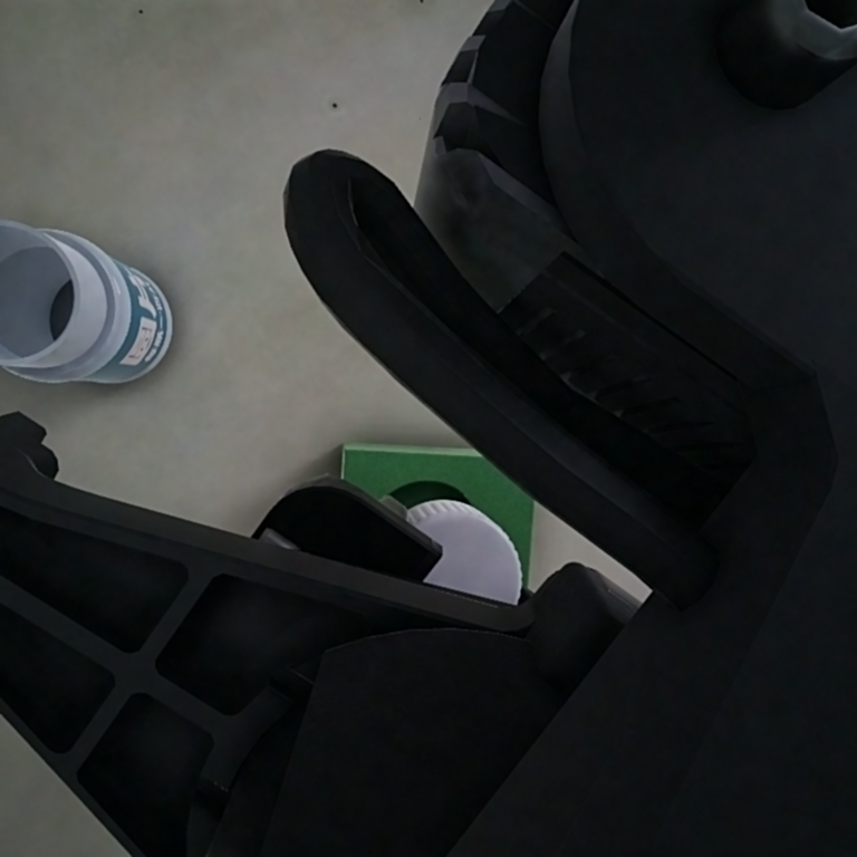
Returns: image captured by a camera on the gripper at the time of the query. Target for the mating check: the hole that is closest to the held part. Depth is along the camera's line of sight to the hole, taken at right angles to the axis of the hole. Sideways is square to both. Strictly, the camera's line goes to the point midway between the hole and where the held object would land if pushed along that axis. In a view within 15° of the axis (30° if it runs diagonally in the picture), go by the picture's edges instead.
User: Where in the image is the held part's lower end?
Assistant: [440, 565]

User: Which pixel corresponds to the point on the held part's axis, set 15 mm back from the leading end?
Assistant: [450, 579]

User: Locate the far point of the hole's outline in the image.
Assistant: [456, 589]

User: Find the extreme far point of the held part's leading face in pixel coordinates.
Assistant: [474, 619]

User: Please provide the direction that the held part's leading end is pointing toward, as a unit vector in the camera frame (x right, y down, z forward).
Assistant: [-0.14, -0.03, 0.99]

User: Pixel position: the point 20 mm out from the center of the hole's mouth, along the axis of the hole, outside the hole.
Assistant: [436, 557]

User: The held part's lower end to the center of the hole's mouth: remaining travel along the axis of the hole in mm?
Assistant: 26.7 mm

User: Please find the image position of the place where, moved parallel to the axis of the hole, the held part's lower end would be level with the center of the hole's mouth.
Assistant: [426, 541]

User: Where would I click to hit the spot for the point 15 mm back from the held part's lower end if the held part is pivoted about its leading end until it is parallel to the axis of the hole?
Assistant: [451, 581]

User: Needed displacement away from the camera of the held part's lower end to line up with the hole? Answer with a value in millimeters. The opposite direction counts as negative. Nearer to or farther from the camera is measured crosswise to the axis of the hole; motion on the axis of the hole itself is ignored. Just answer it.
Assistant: -0.4
